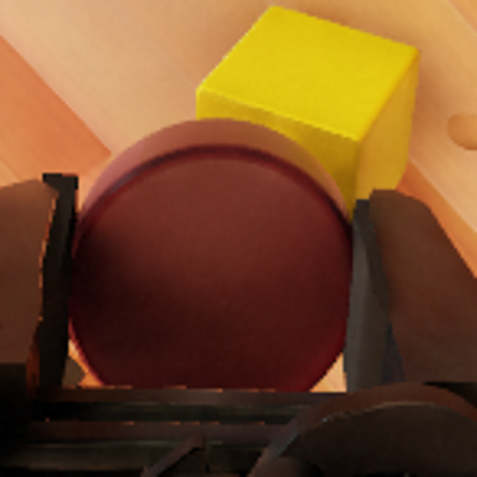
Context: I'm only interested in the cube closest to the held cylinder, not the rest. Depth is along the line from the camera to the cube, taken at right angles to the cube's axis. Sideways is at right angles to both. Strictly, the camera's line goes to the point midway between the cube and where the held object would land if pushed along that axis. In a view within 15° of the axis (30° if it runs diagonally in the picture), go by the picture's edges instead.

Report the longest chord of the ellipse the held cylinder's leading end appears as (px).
277
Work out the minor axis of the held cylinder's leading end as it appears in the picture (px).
260
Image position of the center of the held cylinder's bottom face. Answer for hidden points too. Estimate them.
(214, 248)
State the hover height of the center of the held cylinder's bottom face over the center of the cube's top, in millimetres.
20
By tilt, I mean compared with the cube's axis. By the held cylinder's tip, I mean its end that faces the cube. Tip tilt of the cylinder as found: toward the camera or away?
As found, the tip is tilted 33° away from the camera.
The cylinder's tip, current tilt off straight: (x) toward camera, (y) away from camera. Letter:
y
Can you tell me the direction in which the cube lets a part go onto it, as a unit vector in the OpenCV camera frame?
[0.37, -0.45, 0.81]
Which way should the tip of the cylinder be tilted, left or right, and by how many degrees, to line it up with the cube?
Right, 12 degrees
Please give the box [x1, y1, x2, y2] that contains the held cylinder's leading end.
[74, 115, 350, 378]
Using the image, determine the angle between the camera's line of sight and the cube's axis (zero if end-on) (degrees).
47
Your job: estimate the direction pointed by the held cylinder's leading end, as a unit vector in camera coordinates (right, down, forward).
[-0.12, -0.13, 0.98]
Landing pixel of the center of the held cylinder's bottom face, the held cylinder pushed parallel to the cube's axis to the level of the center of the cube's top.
(271, 170)
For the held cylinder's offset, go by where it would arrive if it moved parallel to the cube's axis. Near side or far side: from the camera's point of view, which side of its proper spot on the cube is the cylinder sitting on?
Near side
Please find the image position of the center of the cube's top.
(271, 182)
